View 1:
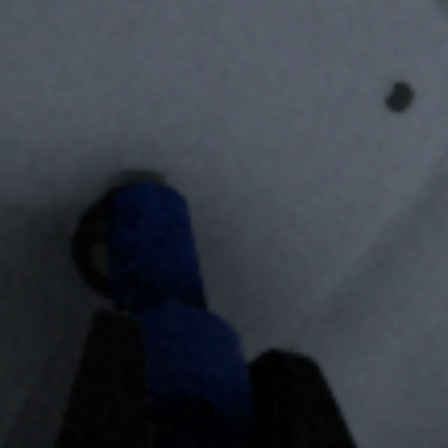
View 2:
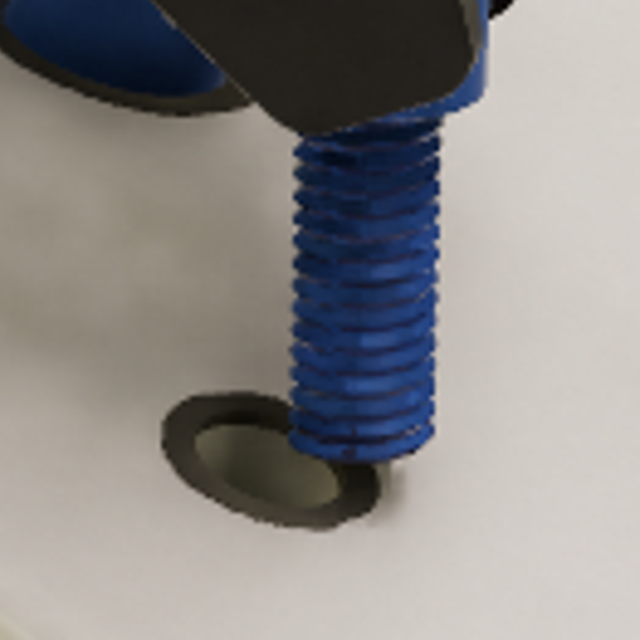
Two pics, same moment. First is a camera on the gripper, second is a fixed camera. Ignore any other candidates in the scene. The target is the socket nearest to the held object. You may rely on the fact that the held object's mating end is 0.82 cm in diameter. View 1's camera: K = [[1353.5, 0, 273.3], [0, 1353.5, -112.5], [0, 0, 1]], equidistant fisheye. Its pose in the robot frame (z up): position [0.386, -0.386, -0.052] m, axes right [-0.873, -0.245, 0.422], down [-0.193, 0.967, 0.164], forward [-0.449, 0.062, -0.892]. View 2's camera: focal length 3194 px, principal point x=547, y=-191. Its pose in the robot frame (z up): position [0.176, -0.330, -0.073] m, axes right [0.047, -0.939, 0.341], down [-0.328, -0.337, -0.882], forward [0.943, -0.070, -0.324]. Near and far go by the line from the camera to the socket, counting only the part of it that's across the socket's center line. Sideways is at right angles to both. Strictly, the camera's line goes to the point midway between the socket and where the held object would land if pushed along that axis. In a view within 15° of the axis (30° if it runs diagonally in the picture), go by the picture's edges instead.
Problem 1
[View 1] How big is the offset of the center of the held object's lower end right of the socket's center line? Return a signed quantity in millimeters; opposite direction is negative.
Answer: 3

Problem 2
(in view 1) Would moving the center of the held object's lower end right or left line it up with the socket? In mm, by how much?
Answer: Left, 3 mm

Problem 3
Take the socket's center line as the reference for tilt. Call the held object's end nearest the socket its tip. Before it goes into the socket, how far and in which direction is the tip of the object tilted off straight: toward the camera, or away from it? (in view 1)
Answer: 4° toward the camera

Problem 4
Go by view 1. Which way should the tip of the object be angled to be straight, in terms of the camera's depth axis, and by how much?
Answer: Away from the camera, 4°

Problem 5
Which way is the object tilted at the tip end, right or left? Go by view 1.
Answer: Right

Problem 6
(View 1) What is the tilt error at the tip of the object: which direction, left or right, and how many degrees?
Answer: Right, 21°
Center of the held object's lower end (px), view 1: x=145, y=211
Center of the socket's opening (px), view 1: x=132, y=243
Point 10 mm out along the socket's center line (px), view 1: x=168, y=285
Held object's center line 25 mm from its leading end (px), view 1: x=174, y=398
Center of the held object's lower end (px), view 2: x=361, y=439
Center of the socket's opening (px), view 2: x=270, y=458
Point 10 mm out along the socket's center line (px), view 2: x=326, y=310
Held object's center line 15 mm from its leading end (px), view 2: x=367, y=181
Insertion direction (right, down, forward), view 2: [-0.34, 0.88, 0.32]
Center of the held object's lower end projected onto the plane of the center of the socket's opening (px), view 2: x=346, y=477
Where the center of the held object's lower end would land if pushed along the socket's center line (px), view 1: x=136, y=201
